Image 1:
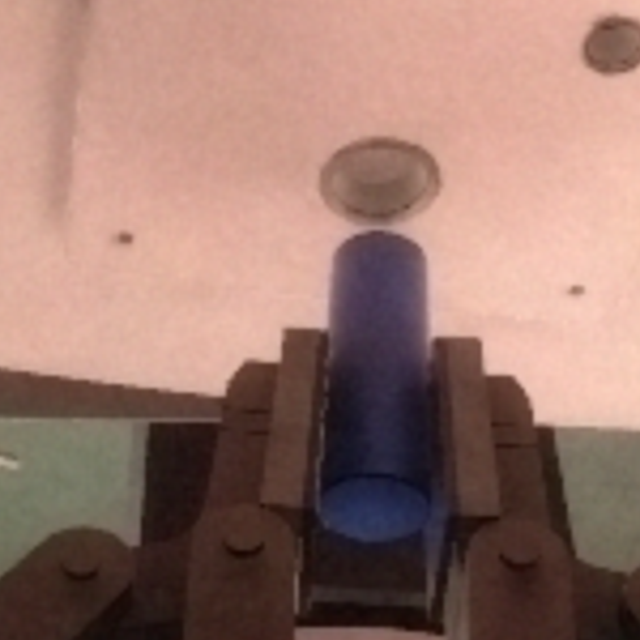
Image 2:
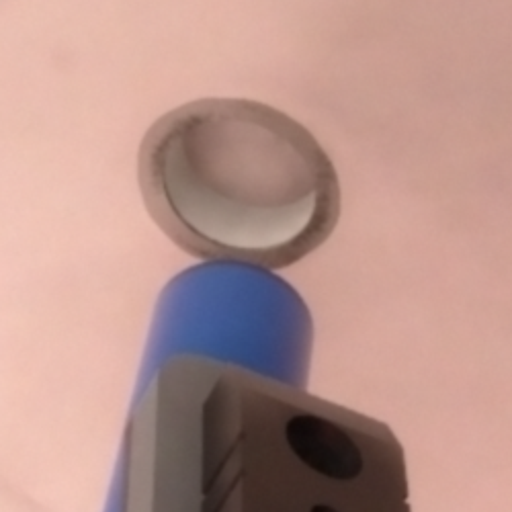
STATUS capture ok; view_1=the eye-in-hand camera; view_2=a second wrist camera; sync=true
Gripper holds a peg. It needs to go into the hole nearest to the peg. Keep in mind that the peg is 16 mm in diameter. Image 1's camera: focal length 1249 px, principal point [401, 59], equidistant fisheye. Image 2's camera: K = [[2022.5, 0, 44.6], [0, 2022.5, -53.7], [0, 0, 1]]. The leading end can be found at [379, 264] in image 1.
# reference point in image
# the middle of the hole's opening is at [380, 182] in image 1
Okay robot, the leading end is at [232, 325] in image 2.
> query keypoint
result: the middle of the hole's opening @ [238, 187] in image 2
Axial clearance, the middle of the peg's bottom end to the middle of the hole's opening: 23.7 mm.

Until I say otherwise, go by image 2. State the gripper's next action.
Tilt the peg's rear end 5° left and 4° to the far side, pivoting on its leading end. Move the peg 4.4 mm left and 1.1 mm to the far side. Then guide it straight in.
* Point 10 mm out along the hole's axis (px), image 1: [383, 222]
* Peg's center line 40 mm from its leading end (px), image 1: [375, 457]
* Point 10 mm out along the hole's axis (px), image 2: [218, 239]
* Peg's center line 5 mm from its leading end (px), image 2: [227, 356]
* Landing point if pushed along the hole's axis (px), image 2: [279, 193]
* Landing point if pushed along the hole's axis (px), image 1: [372, 165]
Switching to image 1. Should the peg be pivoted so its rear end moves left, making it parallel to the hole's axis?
No
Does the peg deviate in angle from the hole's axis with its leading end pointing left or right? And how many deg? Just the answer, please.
Right, 4°
